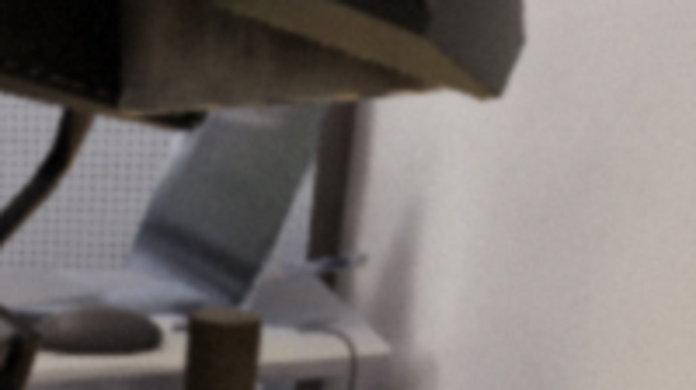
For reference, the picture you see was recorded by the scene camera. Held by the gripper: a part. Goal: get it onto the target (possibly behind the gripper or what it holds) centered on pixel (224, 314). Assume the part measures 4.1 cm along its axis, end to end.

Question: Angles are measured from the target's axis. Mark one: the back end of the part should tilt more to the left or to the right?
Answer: right
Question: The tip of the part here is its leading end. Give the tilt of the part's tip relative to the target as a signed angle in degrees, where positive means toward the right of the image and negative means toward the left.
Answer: +5°
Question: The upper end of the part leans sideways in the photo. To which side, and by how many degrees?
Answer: Left, 5°
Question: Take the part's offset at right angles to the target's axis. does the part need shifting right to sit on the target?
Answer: no
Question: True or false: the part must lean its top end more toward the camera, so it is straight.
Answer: True
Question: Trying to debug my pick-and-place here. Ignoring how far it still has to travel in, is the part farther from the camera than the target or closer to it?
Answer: Closer
